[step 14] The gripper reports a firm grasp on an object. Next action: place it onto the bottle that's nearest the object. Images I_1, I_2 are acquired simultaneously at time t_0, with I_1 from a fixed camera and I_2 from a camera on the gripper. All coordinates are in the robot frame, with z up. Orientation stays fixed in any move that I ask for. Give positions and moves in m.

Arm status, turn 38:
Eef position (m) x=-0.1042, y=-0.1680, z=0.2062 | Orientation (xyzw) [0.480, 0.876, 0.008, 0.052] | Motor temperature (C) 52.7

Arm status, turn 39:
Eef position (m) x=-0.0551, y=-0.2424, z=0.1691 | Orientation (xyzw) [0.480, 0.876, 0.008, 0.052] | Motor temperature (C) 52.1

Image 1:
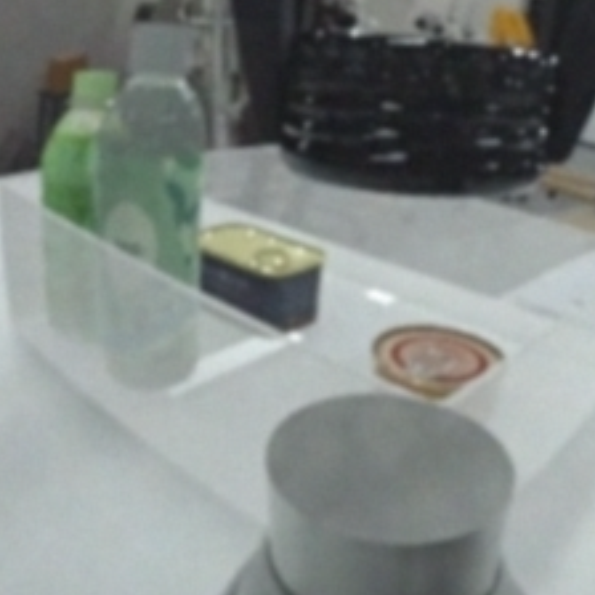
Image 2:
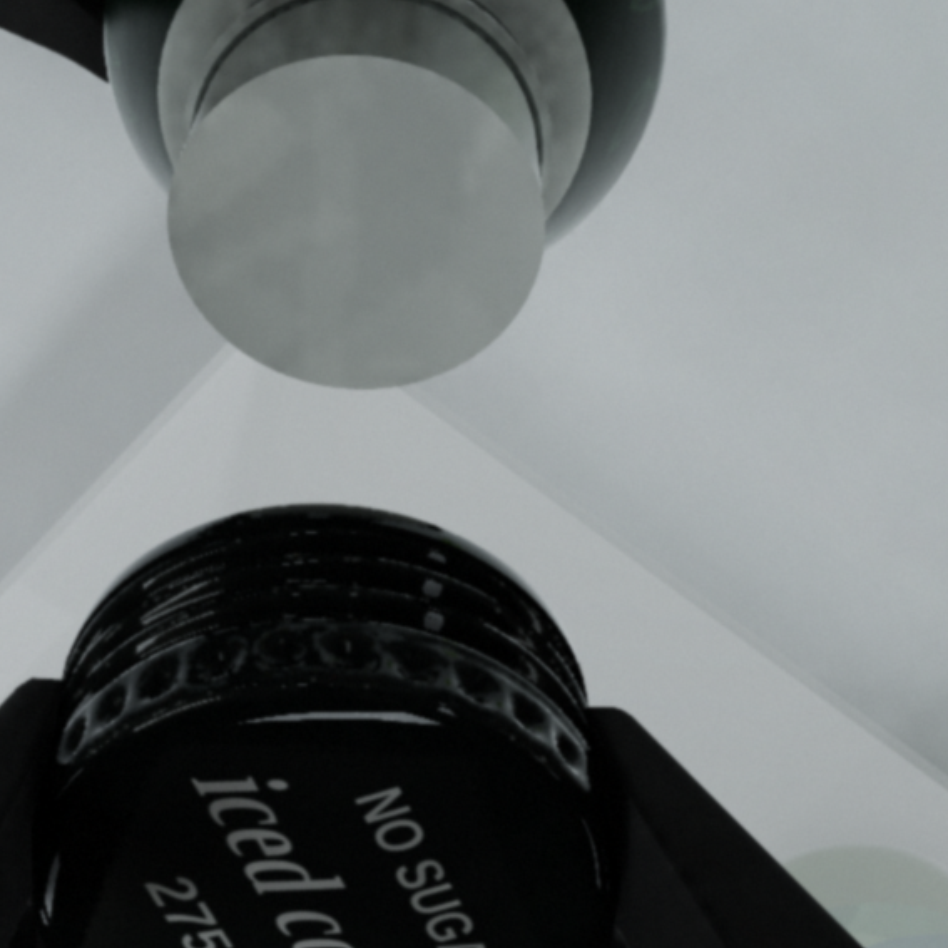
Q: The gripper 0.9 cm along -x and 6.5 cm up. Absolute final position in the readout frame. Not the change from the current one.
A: x=-0.0641, y=-0.2424, z=0.2341
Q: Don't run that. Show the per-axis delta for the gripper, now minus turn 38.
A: x=0.0491, y=-0.0744, z=-0.0371
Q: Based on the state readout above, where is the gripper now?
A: x=-0.0551, y=-0.2424, z=0.1691
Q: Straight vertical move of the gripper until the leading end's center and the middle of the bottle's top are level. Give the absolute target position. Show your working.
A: Now at x=-0.0551, y=-0.2424, z=0.1691
Move by x=0.0000, y=0.0000, z=-0.0337
x: -0.0551 + 0.0000 = -0.0551
y: -0.2424 + 0.0000 = -0.2424
z: 0.1691 - 0.0337 = 0.1354
Answer: x=-0.0551, y=-0.2424, z=0.1354
